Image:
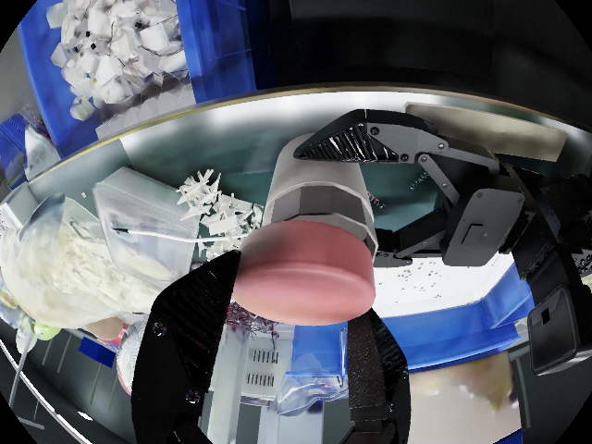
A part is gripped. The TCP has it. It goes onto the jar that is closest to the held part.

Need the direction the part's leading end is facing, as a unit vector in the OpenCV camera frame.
[0.09, -0.74, 0.67]
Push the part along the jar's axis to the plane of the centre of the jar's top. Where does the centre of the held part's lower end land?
[304, 257]
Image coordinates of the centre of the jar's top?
[318, 256]
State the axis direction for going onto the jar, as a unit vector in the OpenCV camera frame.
[0.06, -0.69, 0.72]
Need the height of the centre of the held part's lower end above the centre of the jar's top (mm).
5.4 mm
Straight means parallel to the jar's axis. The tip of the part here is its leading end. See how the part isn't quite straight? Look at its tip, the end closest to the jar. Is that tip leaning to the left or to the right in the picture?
Right
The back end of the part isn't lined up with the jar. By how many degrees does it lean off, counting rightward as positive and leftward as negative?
-2°
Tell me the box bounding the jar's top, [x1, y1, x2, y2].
[259, 212, 378, 286]
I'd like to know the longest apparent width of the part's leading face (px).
133 px
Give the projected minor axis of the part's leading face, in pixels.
73 px
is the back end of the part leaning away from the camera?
yes
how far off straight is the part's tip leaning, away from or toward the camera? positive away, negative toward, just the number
-4°
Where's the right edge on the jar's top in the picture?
[376, 257]
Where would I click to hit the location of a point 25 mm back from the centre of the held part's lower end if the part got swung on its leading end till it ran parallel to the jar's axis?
[302, 302]
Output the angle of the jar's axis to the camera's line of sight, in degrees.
52 degrees
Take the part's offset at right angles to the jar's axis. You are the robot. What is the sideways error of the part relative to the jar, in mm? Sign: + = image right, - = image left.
-8.4 mm
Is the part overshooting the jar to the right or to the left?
left
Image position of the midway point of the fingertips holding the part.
[304, 264]
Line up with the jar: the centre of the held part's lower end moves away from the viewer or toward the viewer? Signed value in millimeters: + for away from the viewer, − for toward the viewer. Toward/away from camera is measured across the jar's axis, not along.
-0.8
